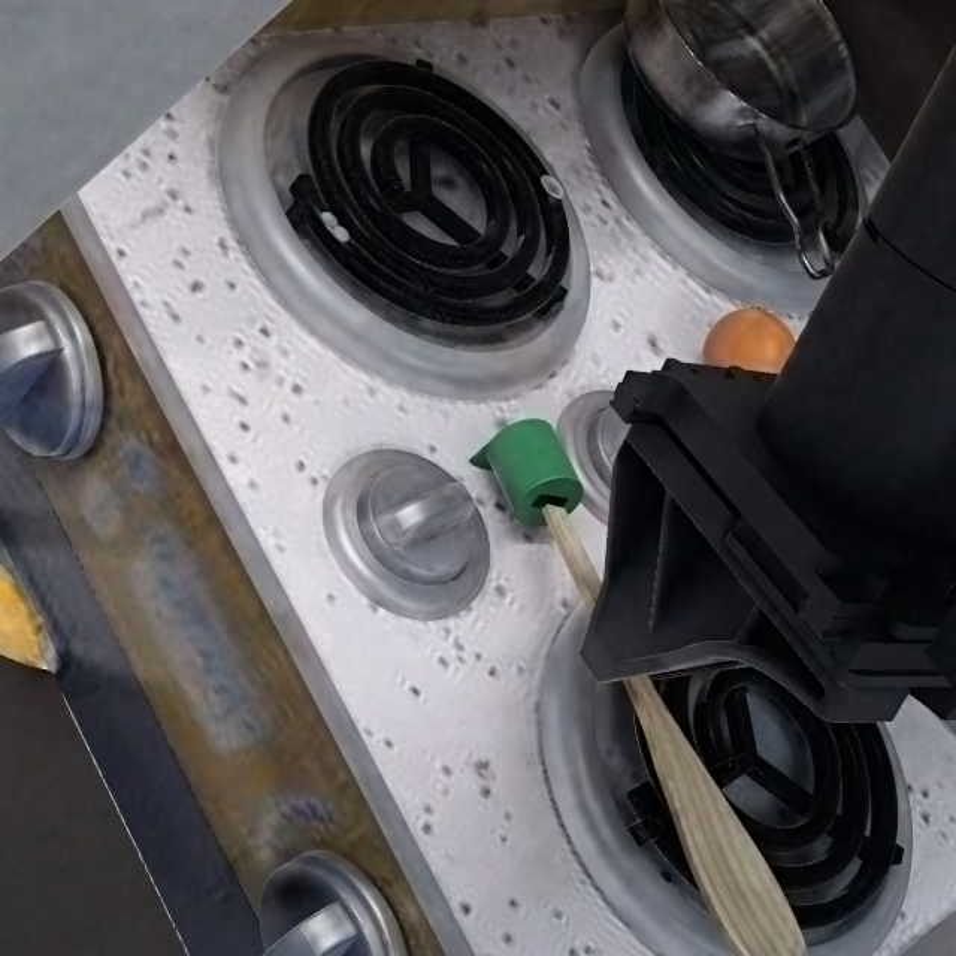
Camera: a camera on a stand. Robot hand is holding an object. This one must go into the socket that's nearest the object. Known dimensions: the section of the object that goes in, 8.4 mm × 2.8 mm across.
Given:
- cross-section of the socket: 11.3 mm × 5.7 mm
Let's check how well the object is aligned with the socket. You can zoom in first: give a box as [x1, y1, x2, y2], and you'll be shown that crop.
[450, 450, 600, 600]
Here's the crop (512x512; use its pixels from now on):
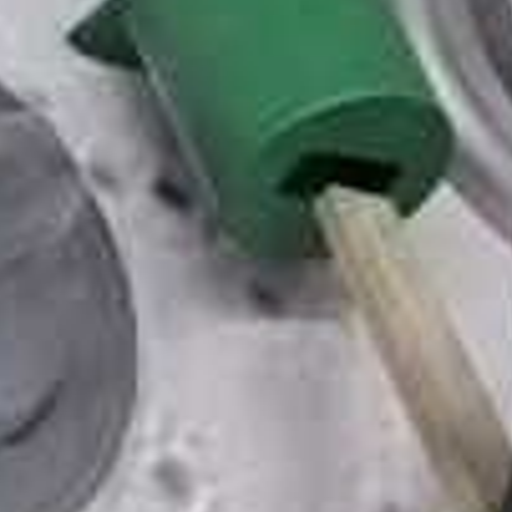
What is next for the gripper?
Twist the object 5 degrees anticlockwise, as seen from its rear end. Then slide it straight in.
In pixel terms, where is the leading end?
x=352, y=202
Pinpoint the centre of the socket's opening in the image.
x=339, y=179
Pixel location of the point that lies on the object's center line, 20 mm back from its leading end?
x=437, y=378
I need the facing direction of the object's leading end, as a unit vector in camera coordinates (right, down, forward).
[-0.33, -0.73, 0.60]
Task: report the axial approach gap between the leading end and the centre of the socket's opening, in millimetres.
3 mm
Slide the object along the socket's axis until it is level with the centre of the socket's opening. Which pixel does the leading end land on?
x=340, y=177
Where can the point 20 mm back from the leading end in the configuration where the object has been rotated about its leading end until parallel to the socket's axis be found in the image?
x=439, y=377
